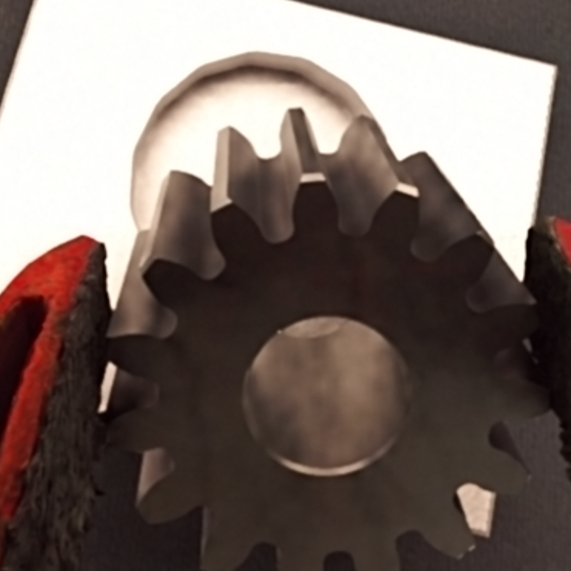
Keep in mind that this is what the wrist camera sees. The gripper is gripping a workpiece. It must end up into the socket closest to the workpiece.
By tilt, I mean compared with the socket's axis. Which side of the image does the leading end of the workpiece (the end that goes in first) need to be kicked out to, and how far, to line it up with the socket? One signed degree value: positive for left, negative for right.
3°

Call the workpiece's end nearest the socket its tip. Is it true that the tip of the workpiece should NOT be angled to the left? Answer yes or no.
no

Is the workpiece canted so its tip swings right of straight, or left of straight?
Right

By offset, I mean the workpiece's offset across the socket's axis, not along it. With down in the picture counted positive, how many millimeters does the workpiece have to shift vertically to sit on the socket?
-13.0 mm

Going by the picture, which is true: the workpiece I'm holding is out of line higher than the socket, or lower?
lower

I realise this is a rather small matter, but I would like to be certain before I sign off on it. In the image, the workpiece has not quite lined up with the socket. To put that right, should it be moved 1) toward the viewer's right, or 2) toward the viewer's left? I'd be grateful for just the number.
2

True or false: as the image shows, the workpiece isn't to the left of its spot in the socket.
True

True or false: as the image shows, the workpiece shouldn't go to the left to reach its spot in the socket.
False

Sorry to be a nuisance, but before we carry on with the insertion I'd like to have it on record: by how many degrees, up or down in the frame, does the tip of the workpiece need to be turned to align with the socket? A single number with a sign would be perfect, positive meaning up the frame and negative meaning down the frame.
-22°
